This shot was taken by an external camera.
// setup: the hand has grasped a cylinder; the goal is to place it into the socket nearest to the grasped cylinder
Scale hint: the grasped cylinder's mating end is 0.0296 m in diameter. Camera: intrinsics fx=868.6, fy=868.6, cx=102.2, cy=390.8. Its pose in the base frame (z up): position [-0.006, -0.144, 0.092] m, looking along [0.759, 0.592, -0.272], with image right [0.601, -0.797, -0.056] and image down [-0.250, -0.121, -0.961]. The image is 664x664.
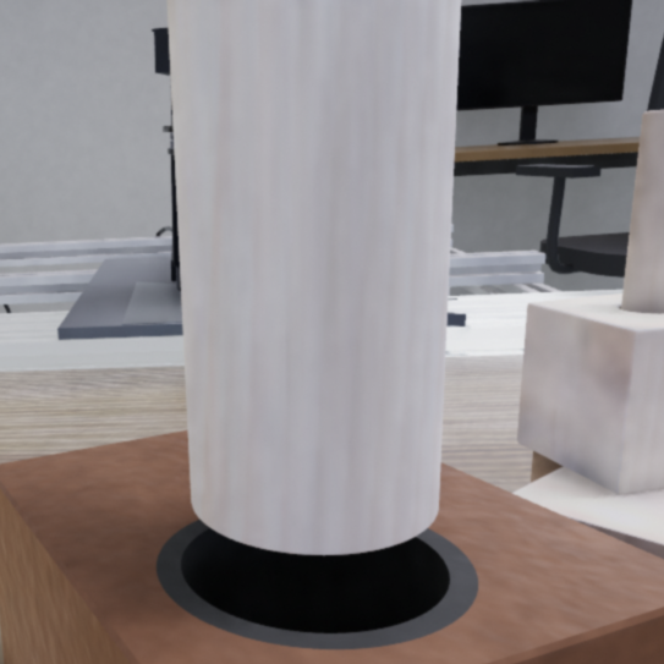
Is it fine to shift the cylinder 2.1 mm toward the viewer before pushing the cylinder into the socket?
Yes. It's already straight, so go ahead.
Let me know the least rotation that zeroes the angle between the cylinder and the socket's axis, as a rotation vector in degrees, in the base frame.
[0, 2, 0]
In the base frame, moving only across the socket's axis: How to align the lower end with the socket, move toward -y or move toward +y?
-y
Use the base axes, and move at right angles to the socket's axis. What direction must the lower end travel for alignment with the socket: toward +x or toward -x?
-x
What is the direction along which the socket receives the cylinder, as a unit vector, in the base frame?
[0.00, 0.00, -1.00]
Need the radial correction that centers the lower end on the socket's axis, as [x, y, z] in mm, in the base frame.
[-1.9, -0.9, 0.0]
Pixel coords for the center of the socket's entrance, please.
(310, 563)
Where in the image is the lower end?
(310, 499)
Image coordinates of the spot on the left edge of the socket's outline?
(182, 556)
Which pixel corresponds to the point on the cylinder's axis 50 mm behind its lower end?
(310, 70)
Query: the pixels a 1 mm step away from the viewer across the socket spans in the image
3.7
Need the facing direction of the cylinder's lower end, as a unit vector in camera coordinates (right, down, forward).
[0.07, 0.95, 0.30]
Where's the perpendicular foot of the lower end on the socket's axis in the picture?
(311, 506)
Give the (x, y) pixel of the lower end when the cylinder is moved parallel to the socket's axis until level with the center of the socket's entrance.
(310, 555)
